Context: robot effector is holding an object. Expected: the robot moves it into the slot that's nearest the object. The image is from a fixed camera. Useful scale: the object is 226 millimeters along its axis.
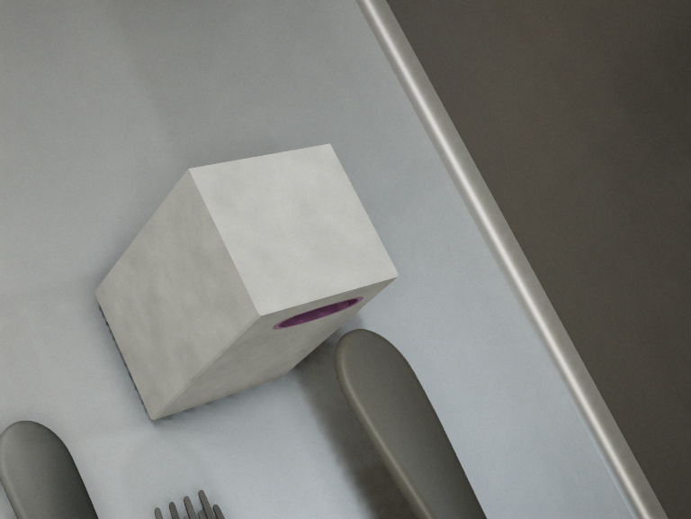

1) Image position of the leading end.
x=350, y=330

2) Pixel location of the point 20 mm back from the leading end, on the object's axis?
x=393, y=412

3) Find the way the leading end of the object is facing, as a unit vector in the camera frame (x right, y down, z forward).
[-0.46, -0.86, 0.24]

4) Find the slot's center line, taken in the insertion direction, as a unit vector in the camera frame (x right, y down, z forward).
[-0.44, -0.86, 0.25]

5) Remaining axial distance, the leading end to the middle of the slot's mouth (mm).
7 mm

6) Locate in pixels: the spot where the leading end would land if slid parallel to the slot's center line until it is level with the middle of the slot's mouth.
x=336, y=304

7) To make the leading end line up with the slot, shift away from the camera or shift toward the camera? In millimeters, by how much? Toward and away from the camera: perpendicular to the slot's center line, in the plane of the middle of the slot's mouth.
0 mm

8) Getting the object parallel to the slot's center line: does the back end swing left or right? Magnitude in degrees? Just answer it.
1° left
